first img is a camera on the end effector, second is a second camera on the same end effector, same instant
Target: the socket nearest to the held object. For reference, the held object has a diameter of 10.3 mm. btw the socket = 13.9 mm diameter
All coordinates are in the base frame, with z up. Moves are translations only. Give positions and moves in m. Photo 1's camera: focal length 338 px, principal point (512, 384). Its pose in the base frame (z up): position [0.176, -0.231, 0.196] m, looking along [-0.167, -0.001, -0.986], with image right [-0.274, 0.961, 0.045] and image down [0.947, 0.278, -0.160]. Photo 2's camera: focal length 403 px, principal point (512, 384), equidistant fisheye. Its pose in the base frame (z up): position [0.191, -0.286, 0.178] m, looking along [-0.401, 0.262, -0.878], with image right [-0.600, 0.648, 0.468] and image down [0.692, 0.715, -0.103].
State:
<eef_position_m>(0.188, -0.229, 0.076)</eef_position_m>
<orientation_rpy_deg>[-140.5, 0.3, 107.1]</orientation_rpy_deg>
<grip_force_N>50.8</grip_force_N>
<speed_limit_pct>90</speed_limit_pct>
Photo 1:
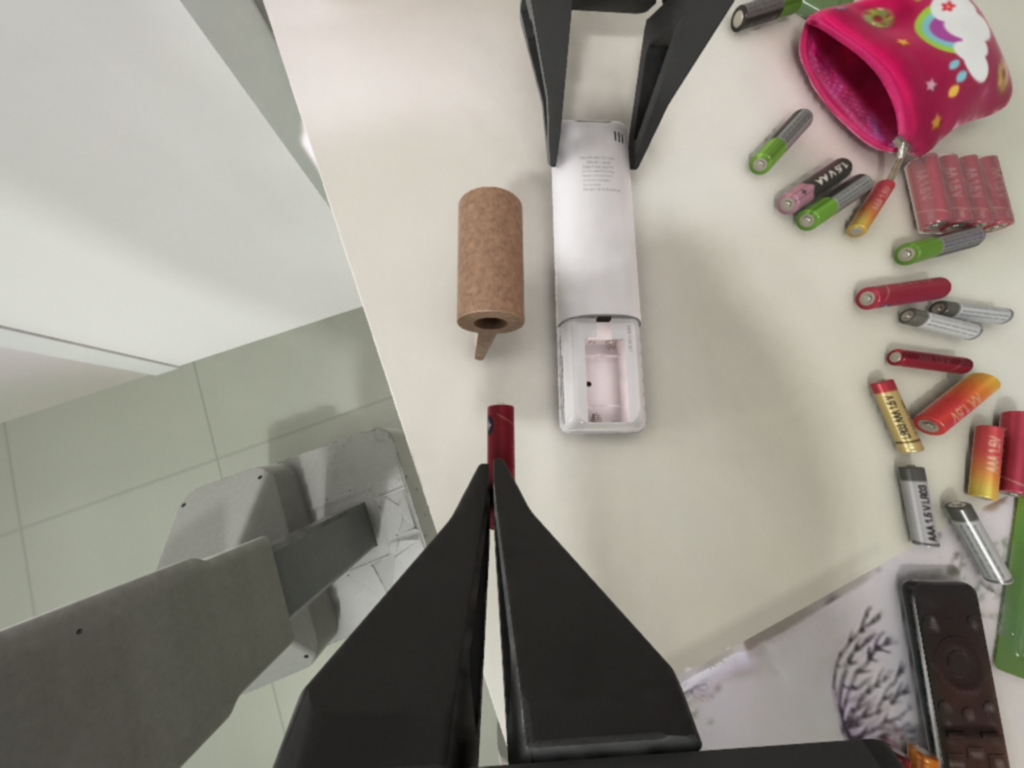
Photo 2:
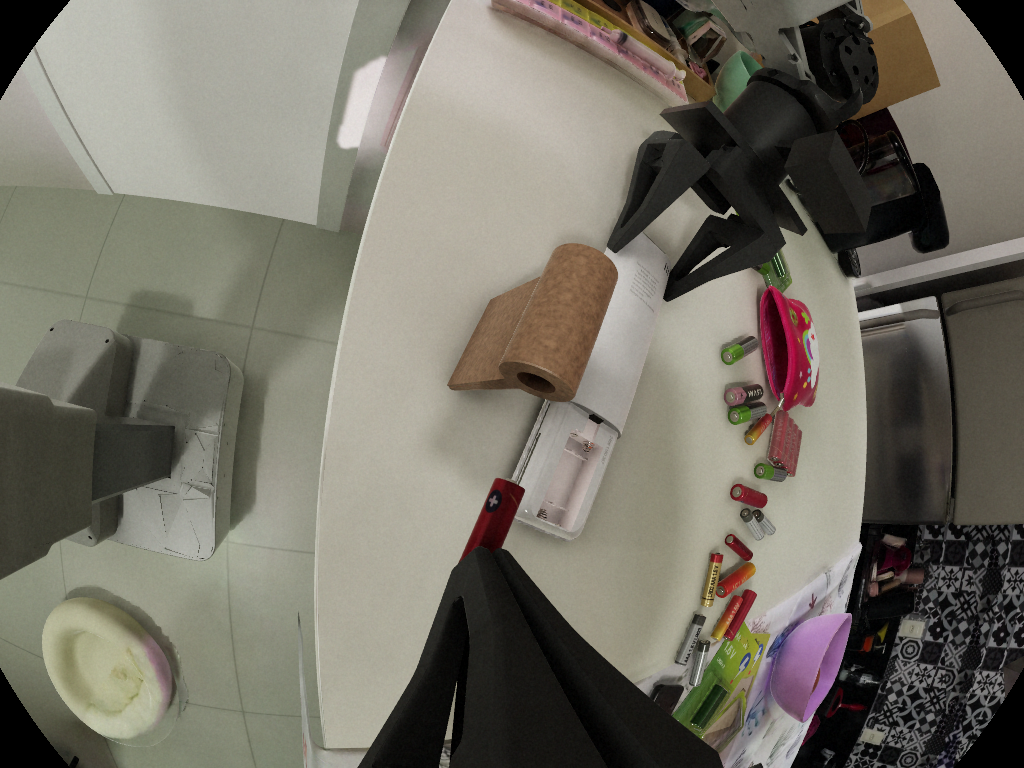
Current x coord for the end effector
0.188
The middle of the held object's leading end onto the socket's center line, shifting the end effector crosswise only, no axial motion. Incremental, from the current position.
(0.001, -0.004, -0.004)
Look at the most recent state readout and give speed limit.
90%
